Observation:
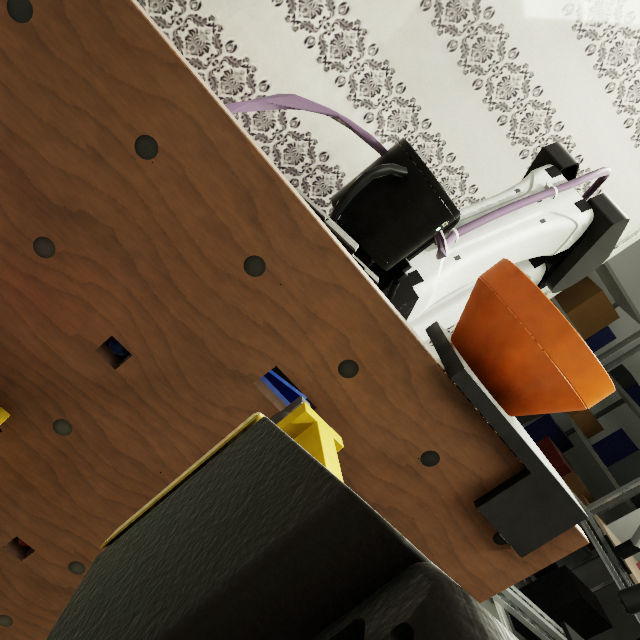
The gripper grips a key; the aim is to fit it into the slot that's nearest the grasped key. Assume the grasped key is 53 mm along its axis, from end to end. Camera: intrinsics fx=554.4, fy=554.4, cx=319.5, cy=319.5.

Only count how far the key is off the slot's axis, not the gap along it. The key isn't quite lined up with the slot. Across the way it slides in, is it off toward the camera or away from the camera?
toward
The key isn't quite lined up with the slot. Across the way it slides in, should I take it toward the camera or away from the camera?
away
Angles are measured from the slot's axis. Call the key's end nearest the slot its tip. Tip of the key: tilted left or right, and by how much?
Left by 7°
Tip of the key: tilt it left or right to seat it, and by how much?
Right by 7°
